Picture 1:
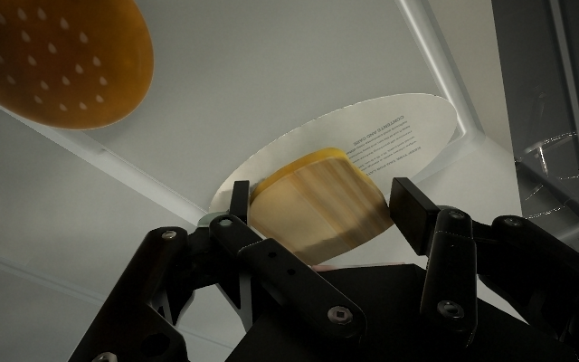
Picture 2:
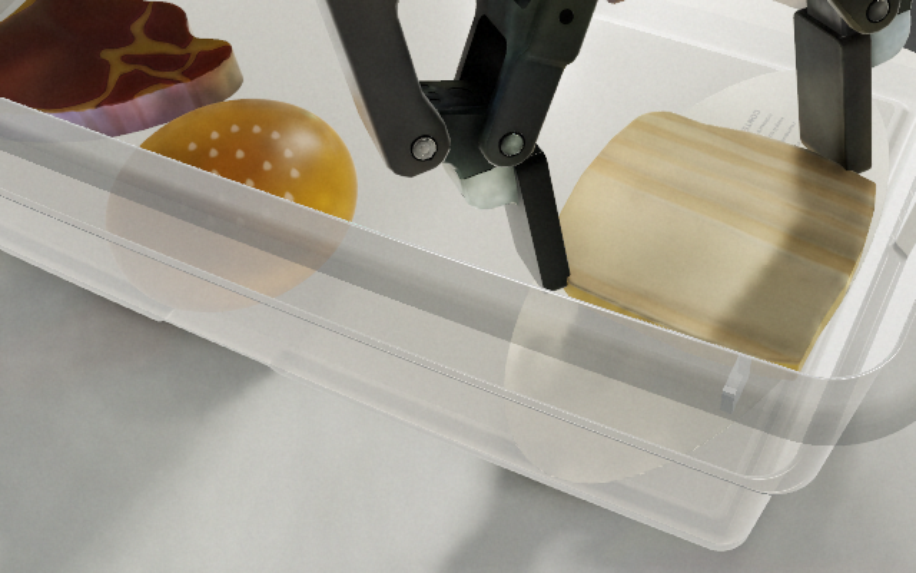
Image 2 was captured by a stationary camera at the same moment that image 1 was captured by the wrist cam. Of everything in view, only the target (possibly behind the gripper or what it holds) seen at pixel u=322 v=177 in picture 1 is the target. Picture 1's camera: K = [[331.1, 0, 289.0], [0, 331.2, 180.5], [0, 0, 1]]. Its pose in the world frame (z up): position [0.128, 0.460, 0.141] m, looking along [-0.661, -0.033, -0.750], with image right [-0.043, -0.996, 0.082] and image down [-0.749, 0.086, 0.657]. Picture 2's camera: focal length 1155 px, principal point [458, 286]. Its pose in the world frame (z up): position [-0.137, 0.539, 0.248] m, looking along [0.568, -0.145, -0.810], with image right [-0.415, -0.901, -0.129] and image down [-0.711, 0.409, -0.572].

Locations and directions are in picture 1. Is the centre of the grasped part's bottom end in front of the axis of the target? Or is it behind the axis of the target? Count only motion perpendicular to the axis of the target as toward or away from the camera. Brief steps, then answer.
Picture 1: leading end at [318, 207], target at [322, 177]
Picture 2: leading end at [707, 242], target at [705, 252]
Let g be the gap along the axis, d the offset away from picture 1's camera, and s the offset to the right in picture 1
s ≈ -5.5 mm
In picture 1 it looks 14.4 mm out along the axis: 0.67 g + 0.74 d + 0.02 s = 14.4
In picture 2 it looks 2.4 mm out along the axis: 0.6 g - 0.57 d + 0.57 s = 2.4
Solving: g = 15.0 mm, d = 6.1 mm
So: Behind

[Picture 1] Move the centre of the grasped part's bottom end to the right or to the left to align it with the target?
Right

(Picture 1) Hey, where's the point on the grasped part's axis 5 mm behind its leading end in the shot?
[320, 214]

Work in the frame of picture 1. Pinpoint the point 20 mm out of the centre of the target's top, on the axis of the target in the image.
[329, 204]

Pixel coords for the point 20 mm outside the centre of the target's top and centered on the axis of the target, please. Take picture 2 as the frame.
[708, 202]

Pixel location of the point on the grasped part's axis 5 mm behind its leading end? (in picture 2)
[708, 229]

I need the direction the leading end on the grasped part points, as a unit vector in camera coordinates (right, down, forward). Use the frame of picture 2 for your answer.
[0.13, 0.57, 0.81]

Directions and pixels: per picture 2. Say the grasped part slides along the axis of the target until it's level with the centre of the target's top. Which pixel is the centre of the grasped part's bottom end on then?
[704, 278]

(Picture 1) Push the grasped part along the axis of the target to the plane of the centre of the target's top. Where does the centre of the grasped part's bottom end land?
[314, 188]
